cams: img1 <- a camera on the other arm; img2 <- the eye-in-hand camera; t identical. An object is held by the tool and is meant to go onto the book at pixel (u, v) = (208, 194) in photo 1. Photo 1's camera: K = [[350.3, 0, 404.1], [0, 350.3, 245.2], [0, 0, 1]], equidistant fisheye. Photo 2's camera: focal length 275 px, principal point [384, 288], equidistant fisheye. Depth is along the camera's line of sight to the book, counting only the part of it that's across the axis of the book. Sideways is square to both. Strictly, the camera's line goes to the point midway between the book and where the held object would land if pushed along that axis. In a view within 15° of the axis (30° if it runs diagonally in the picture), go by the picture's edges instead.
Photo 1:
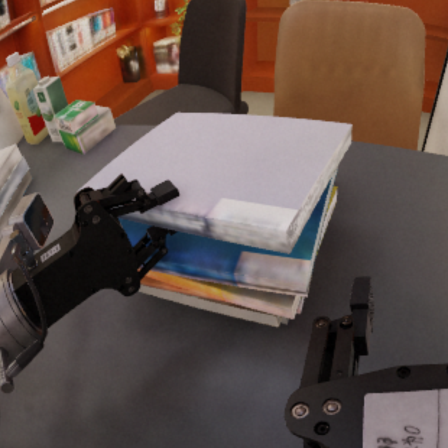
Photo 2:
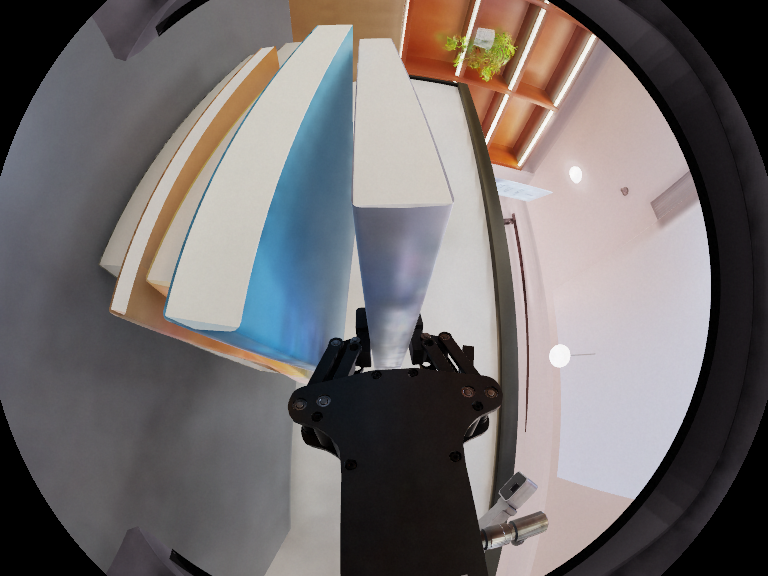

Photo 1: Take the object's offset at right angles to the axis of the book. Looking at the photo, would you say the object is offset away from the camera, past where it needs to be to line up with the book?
Yes
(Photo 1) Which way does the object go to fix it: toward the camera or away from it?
Toward the camera, 8.5 mm.
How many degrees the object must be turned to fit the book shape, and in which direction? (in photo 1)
7° counterclockwise
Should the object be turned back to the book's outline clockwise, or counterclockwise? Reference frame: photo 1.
counterclockwise
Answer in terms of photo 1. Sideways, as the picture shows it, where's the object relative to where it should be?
Too far right
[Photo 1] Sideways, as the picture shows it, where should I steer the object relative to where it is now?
Further left
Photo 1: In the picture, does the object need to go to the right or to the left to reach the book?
It needs to go to the left.
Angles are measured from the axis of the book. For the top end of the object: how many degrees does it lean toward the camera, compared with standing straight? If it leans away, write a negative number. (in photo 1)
-7°
